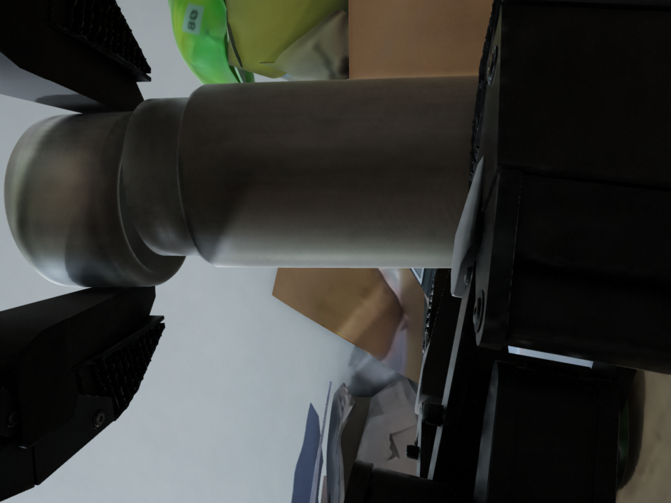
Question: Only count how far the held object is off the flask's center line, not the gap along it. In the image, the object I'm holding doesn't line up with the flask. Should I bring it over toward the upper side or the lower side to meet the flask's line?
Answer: upper

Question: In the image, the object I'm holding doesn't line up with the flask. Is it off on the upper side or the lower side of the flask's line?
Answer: lower

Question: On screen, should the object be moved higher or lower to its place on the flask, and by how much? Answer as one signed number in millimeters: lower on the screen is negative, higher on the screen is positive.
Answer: +7 mm

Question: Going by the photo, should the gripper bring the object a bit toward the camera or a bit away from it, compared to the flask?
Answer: A bit toward the camera, 3 mm.
